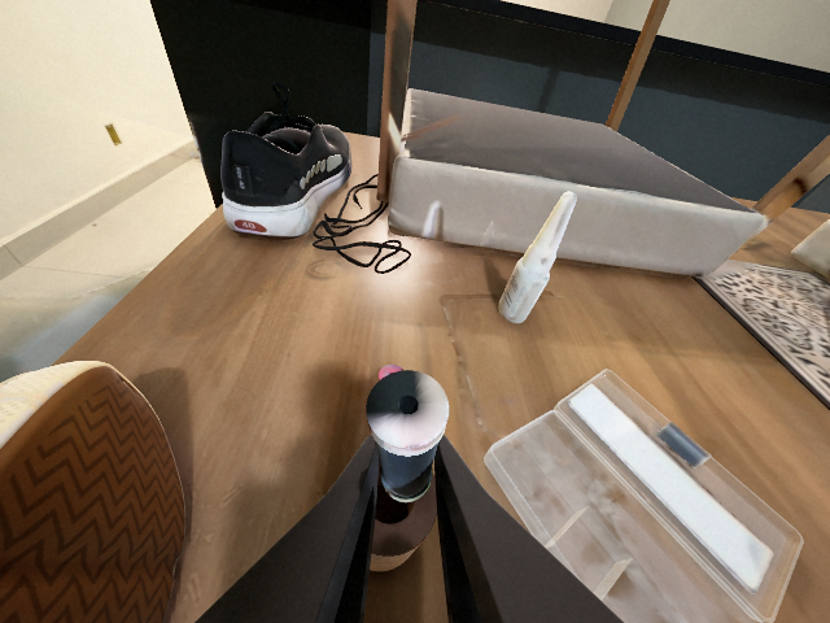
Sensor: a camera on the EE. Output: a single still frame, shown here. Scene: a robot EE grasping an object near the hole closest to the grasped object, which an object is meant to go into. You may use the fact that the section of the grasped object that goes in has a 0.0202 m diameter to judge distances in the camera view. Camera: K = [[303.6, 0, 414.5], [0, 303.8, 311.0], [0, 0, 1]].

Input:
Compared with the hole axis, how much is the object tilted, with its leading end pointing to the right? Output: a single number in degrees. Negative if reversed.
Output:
5

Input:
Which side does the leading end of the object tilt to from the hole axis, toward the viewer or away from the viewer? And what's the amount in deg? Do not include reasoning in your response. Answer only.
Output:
6° away

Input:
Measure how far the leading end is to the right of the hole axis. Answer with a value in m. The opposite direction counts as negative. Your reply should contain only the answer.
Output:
0.003

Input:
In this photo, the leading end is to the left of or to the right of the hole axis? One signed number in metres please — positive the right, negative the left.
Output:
0.003

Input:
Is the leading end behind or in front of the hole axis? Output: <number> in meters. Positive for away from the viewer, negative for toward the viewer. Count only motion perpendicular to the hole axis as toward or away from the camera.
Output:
0.004

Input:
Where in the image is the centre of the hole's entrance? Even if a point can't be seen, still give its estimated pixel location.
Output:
(390, 493)

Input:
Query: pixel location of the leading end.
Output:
(406, 473)

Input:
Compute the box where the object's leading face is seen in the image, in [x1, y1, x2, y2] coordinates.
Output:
[381, 447, 431, 502]

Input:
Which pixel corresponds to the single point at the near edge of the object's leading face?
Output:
(397, 501)

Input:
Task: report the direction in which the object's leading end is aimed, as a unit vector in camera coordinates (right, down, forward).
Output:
[-0.03, 0.67, 0.74]

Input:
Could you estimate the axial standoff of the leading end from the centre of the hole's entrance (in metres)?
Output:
0.016

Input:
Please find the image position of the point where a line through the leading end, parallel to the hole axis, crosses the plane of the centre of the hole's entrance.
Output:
(401, 485)

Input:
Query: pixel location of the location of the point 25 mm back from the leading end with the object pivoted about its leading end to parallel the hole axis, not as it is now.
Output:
(415, 448)
